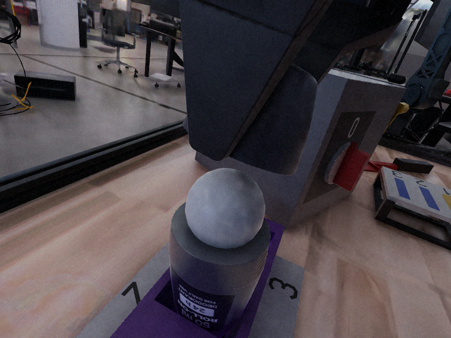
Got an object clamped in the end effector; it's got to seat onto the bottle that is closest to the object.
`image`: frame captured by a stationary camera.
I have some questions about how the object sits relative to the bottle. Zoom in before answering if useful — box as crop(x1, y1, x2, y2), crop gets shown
crop(170, 70, 330, 230)
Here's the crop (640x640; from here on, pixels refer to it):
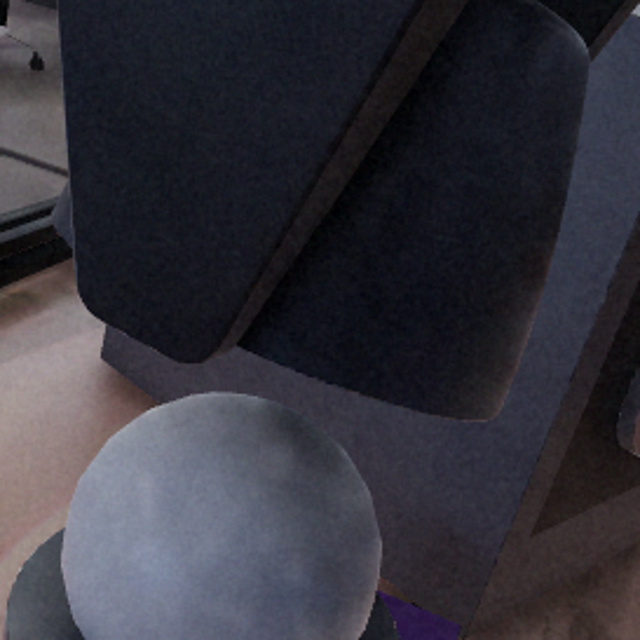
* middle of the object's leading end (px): [277, 307]
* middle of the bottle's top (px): [255, 416]
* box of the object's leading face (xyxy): [50, 210, 498, 423]
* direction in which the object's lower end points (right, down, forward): [-0.39, 0.88, 0.27]
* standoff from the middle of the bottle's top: 11.7 mm
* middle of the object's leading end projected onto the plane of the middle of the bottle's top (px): [250, 413]
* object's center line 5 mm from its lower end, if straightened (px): [289, 257]
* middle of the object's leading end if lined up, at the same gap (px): [282, 309]
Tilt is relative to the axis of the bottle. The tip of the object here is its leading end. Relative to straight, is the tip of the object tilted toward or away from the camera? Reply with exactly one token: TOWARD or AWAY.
TOWARD
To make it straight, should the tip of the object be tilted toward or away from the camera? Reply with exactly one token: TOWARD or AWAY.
AWAY
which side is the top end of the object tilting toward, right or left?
right
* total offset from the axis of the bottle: 0.6 mm
